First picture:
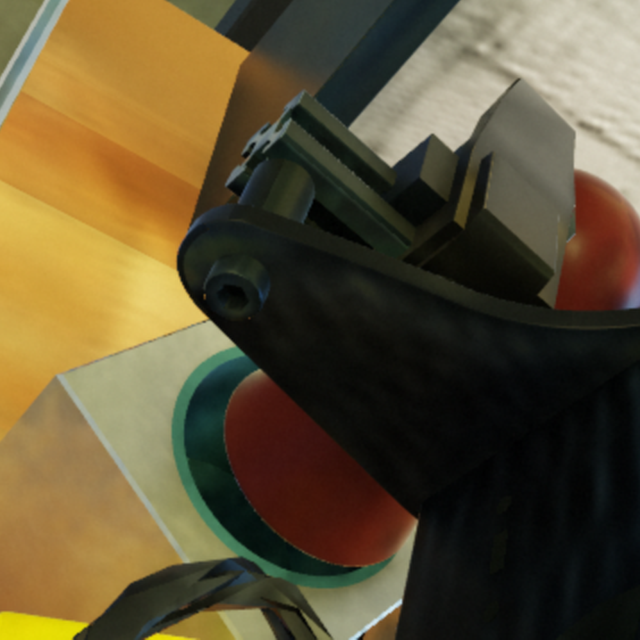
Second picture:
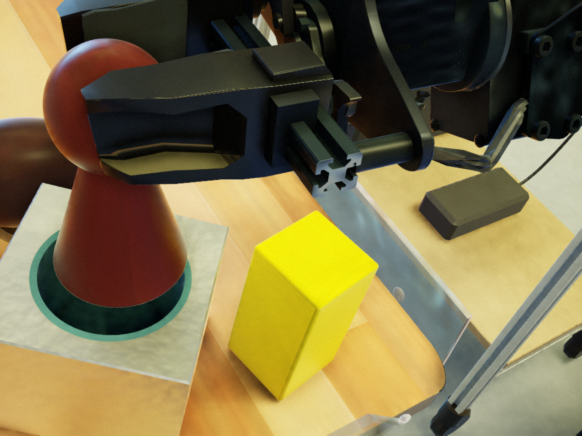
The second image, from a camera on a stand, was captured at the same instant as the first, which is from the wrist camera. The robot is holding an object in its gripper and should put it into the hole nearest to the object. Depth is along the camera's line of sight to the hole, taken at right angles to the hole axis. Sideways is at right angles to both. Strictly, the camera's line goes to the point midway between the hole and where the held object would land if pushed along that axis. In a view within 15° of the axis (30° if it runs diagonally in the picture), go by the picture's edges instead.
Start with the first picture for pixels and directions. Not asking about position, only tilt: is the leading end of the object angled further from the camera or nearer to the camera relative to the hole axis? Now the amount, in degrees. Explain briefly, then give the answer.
Leading end at x=321, y=464
50 mm back along its center line: x=518, y=295
If it were straight, that would be at x=505, y=304
The difference has a component of 17.0 px further from the camera
At about 3.77 px/mm, that's 17.0 / 3.77 = 4.5 mm
Its rear end leans asin(4.5 / 50) = 5° that way, so its leading end points nearer to the camera
So: 5° nearer
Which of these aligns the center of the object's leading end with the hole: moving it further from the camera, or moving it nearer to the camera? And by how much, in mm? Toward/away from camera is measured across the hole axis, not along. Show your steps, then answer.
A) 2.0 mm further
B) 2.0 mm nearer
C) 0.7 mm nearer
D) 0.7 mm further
The first picture: leading end at x=321, y=464, hole at x=299, y=460
The second picture: leading end at x=121, y=255, hole at x=112, y=274
Let g be the gap along the axis, d the offset away from the first picture's camera, and s the offset downward in the first picture
s ≈ 3.1 mm
In the first picture it looks 2.2 mm out along the axis: 0.69 g + 0.72 d - 0.01 s = 2.2
In the second picture it looks 2.2 mm across the axis (right is positive): -1.0 d + 0.08 s = 2.2
Solving: g = 5.3 mm, d = -2.0 mm
So: A
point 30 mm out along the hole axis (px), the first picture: x=399, y=370
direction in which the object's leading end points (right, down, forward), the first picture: [-0.68, 0.58, 0.45]
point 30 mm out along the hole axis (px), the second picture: x=116, y=206
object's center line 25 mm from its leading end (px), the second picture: x=117, y=197
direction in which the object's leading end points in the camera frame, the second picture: [-0.13, 0.68, 0.72]
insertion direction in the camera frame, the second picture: [-0.22, 0.67, 0.71]
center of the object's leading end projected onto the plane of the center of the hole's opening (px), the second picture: x=120, y=266
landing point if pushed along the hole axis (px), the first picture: x=305, y=479
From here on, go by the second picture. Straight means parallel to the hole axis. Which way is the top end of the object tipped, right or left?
It's tipped left.
